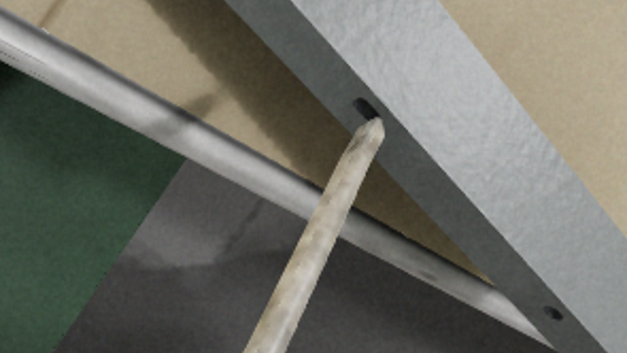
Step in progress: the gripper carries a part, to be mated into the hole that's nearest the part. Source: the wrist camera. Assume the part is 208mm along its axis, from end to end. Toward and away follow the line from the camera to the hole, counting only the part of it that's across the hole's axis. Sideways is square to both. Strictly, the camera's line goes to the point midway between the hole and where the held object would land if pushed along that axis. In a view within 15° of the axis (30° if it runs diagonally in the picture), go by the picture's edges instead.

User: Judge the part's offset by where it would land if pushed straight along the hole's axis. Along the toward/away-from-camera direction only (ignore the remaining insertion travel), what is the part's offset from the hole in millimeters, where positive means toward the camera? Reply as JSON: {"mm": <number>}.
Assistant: {"mm": 8.7}

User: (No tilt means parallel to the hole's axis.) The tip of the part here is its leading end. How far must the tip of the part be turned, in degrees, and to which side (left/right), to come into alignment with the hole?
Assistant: 9 degrees, right

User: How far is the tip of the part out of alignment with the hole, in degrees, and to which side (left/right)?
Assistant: 9 degrees, left

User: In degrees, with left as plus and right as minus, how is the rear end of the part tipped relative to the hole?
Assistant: -9°

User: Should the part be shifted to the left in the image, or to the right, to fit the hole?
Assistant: It should be shifted to the left.

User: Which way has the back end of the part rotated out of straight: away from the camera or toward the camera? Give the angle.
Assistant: Toward the camera, 22°
